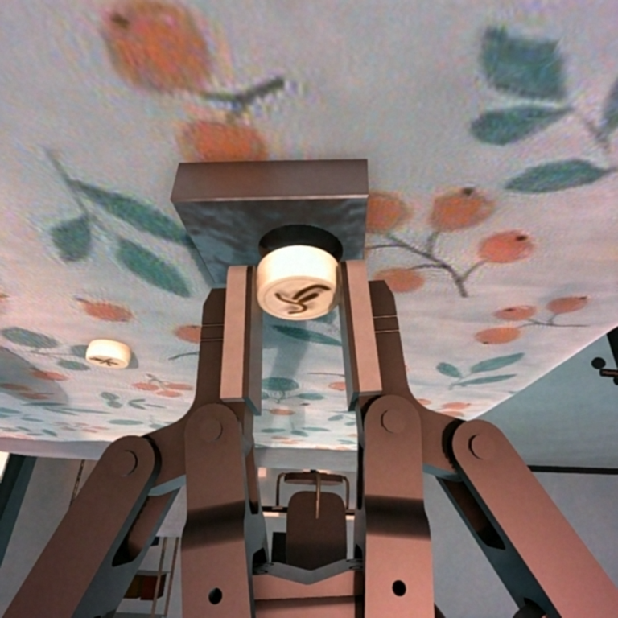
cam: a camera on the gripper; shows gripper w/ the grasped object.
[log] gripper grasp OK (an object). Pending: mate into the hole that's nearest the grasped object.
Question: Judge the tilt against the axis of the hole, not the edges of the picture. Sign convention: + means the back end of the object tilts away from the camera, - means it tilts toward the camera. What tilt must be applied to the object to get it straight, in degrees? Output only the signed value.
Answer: +5
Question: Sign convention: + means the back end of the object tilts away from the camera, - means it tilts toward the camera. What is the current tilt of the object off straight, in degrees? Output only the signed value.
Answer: -5
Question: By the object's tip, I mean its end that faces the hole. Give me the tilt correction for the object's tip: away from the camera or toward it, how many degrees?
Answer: Toward the camera, 5°
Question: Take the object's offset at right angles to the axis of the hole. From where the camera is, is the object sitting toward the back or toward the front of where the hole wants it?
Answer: front
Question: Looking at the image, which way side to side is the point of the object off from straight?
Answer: Left
